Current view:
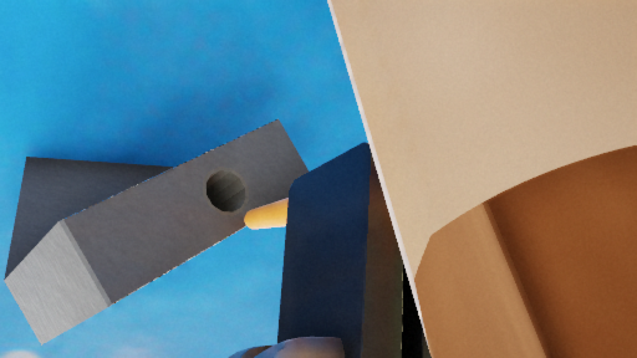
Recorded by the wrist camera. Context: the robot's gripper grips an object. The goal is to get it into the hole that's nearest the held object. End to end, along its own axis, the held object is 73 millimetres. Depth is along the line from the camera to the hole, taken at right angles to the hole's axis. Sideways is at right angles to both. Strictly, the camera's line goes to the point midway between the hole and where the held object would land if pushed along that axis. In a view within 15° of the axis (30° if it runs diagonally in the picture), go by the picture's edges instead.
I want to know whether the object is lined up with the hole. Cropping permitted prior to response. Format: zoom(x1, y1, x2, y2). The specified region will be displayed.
zoom(170, 130, 360, 320)
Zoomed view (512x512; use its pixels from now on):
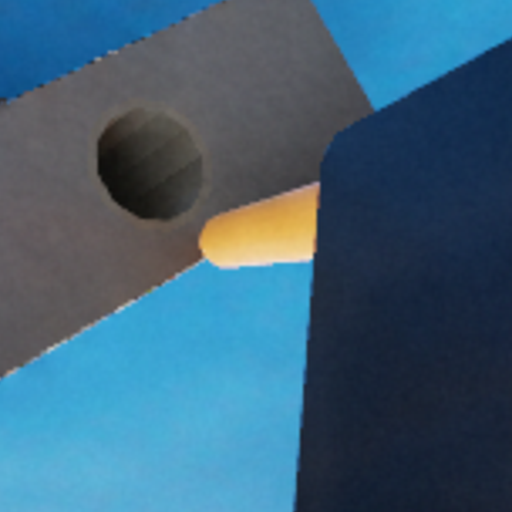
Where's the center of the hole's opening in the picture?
(150, 164)
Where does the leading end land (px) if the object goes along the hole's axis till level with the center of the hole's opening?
(213, 245)
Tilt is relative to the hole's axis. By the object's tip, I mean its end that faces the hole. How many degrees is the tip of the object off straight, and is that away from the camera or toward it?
4.9°, away from the camera
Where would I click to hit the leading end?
(219, 242)
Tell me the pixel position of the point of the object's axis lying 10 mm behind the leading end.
(288, 227)
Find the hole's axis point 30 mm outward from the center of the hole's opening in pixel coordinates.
(362, 16)
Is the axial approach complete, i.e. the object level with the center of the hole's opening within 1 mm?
Yes
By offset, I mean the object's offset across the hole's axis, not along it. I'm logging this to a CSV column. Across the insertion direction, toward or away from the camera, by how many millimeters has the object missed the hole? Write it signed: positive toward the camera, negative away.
-0.8
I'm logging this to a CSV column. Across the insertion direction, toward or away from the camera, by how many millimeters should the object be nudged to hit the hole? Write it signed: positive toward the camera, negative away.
0.8
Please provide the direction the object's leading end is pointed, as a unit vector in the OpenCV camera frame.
[-0.56, 0.15, 0.81]
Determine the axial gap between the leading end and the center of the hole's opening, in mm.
0.9 mm
